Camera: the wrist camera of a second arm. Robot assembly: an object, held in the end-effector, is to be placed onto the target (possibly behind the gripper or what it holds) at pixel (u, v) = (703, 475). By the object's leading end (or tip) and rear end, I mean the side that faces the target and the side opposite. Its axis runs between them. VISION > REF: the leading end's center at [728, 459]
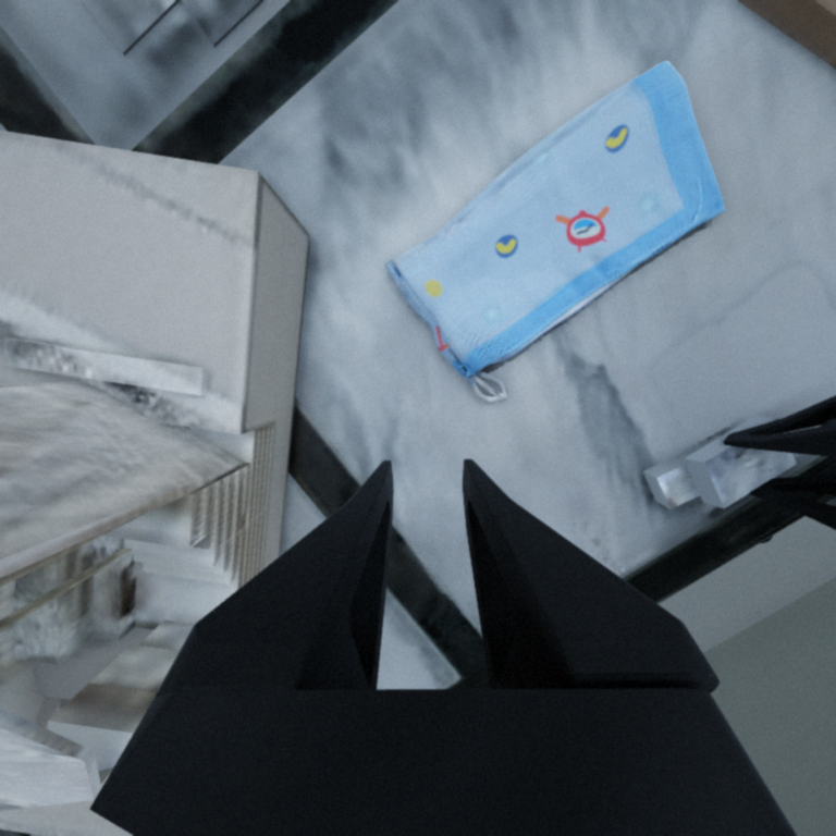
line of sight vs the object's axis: 52°
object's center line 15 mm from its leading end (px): [748, 462]
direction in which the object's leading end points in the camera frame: [-0.11, -0.06, 0.99]
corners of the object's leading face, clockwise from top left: [683, 458], [754, 416], [771, 460], [703, 502]
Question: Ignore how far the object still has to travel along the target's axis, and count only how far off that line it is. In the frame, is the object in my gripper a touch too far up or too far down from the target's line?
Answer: up
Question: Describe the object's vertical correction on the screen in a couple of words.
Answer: Move it down
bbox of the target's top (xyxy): [656, 439, 750, 509]
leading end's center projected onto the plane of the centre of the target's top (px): [720, 456]
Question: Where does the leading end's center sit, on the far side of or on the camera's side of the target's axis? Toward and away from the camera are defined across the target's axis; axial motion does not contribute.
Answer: far side
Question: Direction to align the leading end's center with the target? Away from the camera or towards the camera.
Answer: towards
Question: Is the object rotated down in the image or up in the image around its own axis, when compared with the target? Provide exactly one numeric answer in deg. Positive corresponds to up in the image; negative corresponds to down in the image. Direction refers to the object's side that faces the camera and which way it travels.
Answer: 0
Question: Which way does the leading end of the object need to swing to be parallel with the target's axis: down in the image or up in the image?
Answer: up
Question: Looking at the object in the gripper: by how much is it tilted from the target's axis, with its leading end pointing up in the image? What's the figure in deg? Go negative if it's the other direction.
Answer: -7
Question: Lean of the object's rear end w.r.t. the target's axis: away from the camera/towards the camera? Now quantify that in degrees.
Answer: away, 6°
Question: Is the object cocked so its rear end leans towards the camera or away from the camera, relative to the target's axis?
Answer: away
